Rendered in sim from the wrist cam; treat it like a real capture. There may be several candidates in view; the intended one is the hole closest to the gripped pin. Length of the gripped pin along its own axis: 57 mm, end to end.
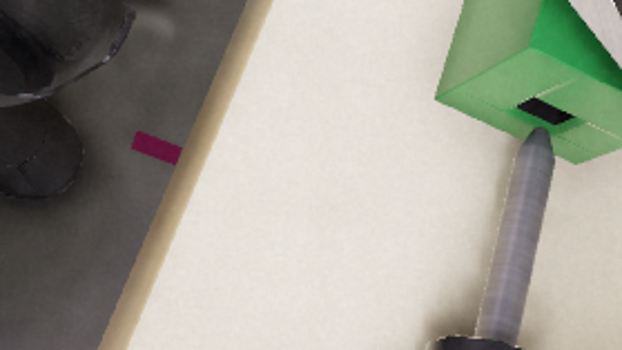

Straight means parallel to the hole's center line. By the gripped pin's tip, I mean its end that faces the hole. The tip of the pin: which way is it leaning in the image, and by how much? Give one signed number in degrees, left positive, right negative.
4°
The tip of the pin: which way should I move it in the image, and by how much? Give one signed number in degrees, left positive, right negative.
-4°
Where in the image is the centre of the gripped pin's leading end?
(541, 129)
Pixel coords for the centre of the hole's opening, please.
(545, 114)
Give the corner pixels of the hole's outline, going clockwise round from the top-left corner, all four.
(512, 110), (535, 98), (579, 118), (554, 130)
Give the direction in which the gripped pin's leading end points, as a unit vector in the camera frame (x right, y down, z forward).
[0.23, -0.90, 0.37]
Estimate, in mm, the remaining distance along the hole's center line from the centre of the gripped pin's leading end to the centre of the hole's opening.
2.0 mm
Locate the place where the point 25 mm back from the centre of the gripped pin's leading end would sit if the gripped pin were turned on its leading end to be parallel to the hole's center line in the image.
(485, 321)
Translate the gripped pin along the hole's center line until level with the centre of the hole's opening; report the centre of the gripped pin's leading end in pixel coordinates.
(545, 114)
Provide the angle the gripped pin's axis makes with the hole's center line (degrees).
5°
